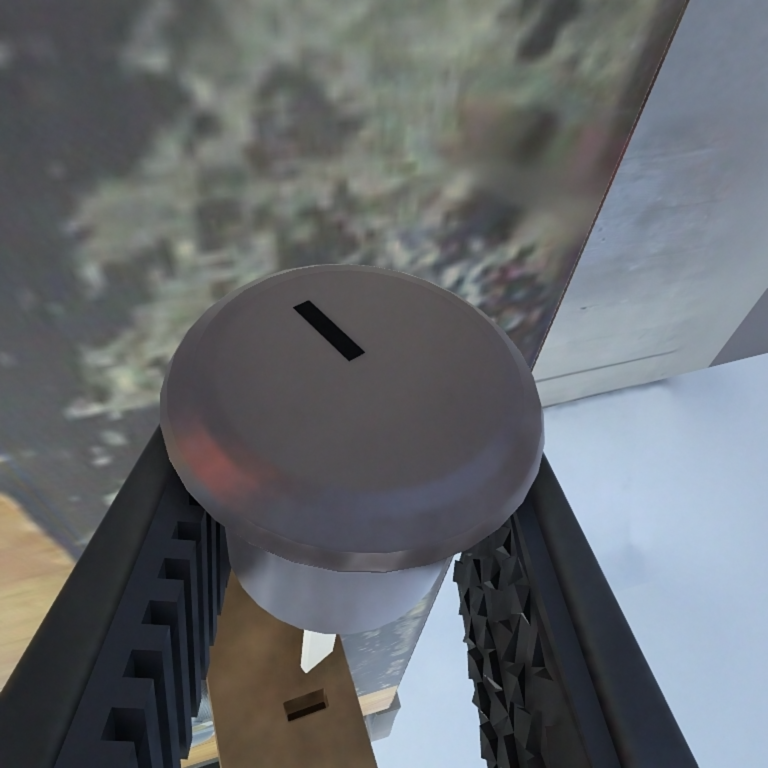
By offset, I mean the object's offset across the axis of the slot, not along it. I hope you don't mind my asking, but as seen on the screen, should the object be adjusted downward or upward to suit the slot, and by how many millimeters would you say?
Downward, 8.2 mm

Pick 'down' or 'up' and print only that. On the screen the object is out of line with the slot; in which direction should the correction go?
down

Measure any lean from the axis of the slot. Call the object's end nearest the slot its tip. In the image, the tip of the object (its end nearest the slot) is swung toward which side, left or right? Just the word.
left

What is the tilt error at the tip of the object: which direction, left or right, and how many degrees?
Left, 3°

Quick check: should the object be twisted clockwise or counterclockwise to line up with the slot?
clockwise

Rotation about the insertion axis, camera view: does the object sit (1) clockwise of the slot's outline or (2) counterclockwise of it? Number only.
2

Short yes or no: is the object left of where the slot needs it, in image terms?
No

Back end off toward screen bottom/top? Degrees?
Toward screen top, 4°

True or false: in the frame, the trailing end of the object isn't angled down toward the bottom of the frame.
True
